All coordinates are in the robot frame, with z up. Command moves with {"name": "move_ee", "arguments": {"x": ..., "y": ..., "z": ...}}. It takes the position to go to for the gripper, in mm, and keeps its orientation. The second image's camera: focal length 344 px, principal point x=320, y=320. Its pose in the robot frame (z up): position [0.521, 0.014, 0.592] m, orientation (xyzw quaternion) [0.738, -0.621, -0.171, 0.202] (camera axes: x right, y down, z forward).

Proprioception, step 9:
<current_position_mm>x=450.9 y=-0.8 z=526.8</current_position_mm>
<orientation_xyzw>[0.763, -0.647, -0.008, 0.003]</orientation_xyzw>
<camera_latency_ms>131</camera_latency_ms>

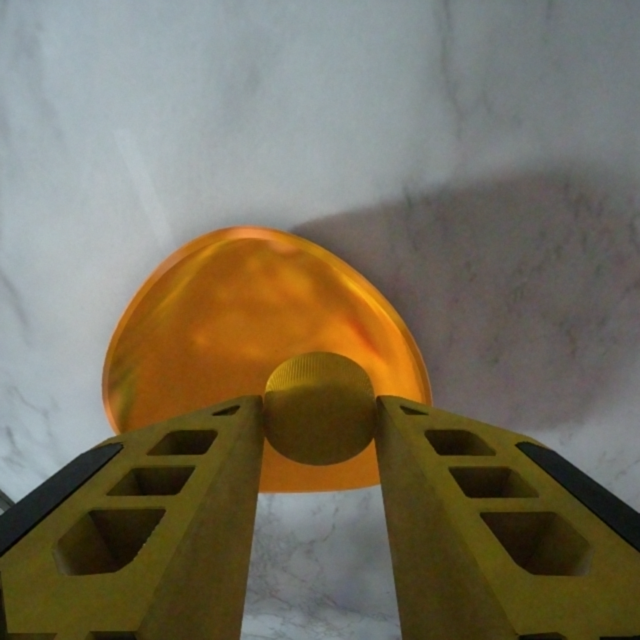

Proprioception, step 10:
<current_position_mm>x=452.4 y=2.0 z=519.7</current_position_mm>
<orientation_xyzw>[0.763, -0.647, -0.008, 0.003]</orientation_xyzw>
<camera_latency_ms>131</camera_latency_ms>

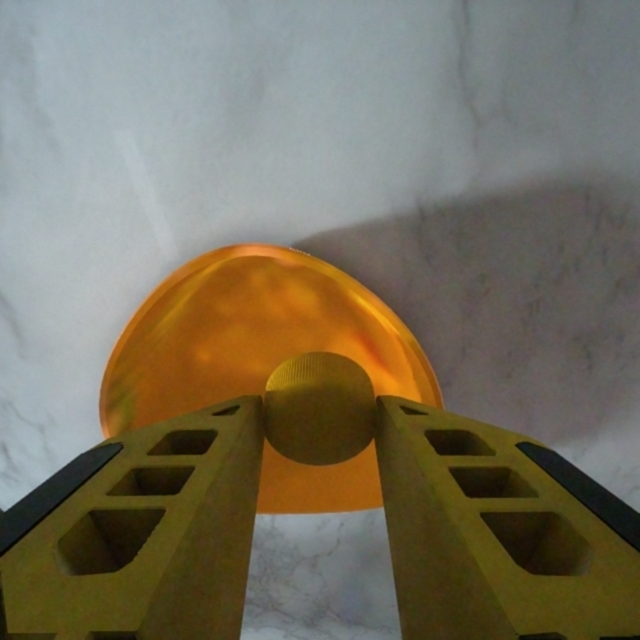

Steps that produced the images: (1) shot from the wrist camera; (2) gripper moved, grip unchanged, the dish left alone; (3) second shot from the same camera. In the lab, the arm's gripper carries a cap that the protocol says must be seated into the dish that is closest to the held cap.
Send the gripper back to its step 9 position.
{"name": "move_ee", "arguments": {"x": 450.9, "y": -0.8, "z": 526.8}}

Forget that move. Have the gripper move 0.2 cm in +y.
{"name": "move_ee", "arguments": {"x": 452.4, "y": 4.0, "z": 519.7}}
